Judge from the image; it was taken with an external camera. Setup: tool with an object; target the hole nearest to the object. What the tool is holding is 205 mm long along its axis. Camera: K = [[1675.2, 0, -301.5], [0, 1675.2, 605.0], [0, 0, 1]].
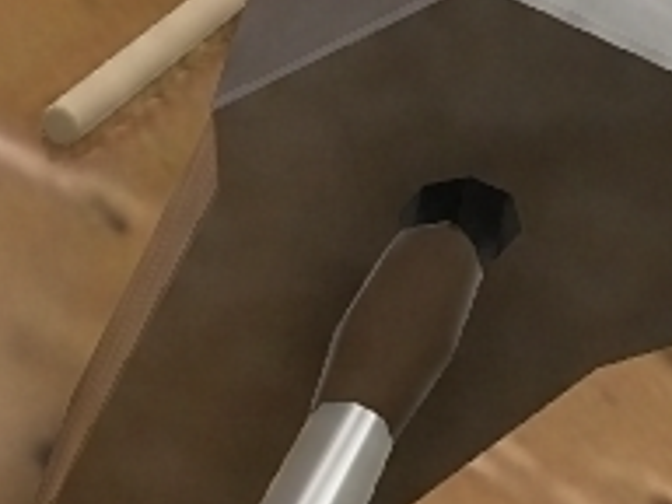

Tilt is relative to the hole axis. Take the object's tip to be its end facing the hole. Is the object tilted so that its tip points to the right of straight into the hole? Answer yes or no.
yes
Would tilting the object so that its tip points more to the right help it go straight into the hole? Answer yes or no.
no
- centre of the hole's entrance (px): (459, 222)
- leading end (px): (453, 220)
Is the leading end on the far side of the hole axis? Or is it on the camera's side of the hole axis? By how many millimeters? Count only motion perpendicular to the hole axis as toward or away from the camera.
camera's side, 2.4 mm
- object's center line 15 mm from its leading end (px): (369, 392)
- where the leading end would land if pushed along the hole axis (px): (459, 190)
